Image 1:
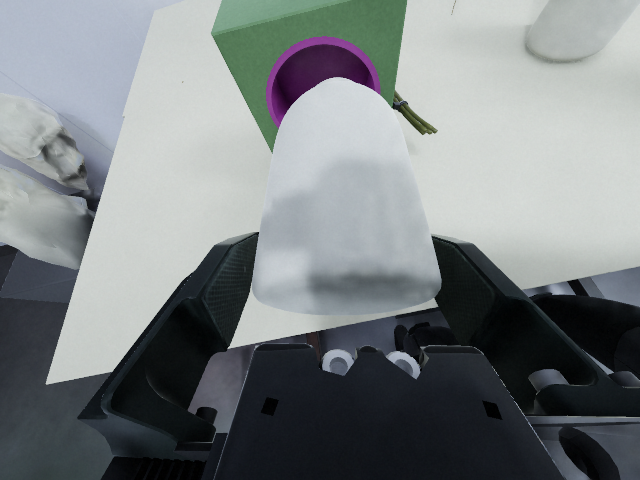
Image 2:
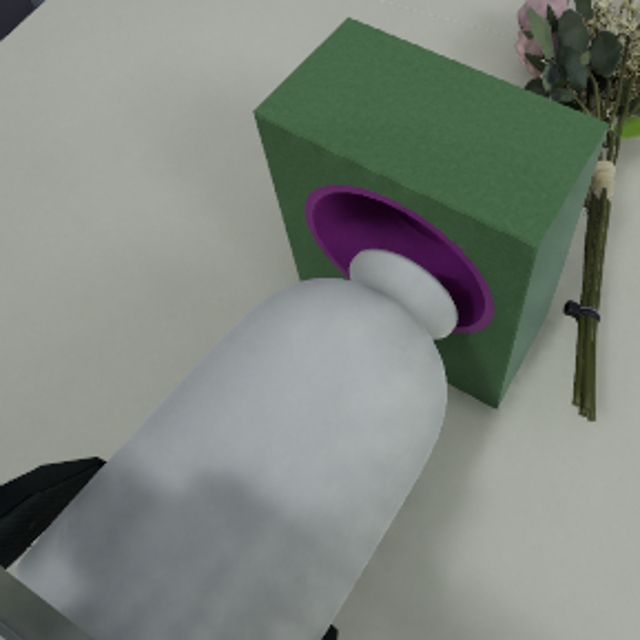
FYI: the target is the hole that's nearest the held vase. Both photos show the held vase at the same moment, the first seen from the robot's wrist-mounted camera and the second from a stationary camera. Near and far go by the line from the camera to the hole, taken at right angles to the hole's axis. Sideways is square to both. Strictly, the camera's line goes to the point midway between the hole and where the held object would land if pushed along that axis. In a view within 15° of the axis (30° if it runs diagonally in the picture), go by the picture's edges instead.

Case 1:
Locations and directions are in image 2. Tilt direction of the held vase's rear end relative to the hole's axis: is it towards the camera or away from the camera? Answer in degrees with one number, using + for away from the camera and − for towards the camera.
-5
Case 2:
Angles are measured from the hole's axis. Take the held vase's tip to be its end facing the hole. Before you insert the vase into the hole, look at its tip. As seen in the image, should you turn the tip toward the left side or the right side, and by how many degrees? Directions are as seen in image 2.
The left side, 2 degrees
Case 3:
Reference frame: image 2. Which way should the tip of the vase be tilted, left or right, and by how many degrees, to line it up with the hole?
Left, 2 degrees
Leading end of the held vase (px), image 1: (335, 112)
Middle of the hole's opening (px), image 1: (323, 106)
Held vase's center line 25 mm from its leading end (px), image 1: (336, 134)
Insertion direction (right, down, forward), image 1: [-0.01, -0.92, 0.38]
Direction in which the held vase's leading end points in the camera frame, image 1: [0.01, -0.88, 0.47]
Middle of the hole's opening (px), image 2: (396, 264)
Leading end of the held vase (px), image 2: (404, 293)
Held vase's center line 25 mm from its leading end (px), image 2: (367, 342)
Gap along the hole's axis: 9 mm
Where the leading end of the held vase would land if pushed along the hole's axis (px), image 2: (416, 275)
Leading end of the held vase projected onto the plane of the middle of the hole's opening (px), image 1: (335, 104)
